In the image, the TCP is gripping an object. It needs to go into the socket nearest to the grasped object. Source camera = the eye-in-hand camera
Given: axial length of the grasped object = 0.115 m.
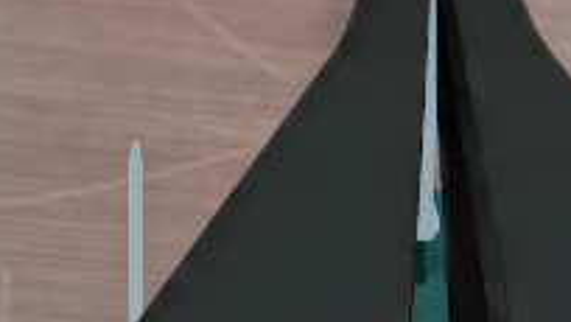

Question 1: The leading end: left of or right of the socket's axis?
right
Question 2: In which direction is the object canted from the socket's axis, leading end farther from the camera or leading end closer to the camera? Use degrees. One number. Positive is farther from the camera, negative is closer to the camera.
-4.2
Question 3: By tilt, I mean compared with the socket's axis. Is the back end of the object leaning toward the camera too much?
No
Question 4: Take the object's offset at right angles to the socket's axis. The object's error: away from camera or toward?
Away from the camera.
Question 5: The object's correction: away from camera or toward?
Toward the camera.
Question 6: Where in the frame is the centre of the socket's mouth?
(404, 257)
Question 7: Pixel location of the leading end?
(421, 234)
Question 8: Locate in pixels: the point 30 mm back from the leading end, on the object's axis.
(427, 75)
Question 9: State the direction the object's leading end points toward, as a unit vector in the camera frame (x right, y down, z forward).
[-0.04, 0.76, 0.65]
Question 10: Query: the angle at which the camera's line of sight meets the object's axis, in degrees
41.4 degrees
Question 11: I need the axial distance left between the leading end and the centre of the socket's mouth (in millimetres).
3.1 mm
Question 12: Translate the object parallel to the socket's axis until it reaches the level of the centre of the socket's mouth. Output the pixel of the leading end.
(421, 248)
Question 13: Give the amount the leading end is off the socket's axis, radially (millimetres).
2.8 mm
